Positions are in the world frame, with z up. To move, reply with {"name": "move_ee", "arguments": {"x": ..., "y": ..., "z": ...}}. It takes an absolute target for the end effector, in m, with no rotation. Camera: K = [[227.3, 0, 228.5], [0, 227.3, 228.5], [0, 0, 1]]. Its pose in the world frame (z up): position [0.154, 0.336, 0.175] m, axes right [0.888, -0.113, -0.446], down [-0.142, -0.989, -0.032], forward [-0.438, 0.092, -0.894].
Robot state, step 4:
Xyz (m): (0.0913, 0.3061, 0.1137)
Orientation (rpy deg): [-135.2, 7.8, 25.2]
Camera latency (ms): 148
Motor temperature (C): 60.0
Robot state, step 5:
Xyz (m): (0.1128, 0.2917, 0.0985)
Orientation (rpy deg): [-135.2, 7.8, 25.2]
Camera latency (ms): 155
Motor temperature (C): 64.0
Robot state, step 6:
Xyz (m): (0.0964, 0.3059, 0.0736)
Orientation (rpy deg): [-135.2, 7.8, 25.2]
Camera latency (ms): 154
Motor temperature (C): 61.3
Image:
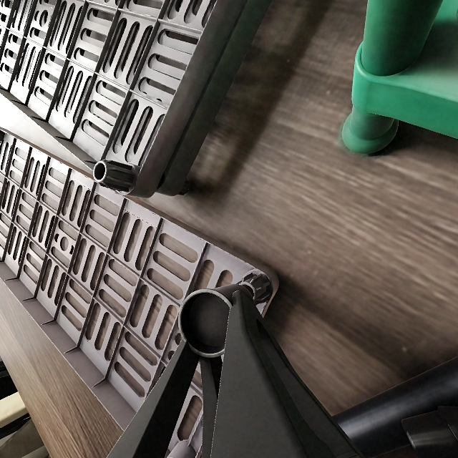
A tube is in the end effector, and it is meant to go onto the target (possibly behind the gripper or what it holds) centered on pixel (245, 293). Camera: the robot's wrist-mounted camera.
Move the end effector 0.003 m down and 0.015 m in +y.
{"name": "move_ee", "arguments": {"x": 0.0964, "y": 0.3209, "z": 0.0706}}
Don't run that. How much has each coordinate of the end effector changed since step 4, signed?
(0.0051, -0.0002, -0.0401)
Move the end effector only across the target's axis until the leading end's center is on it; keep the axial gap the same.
{"name": "move_ee", "arguments": {"x": 0.0984, "y": 0.3090, "z": 0.0736}}
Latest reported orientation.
[-135.2, 7.8, 25.2]
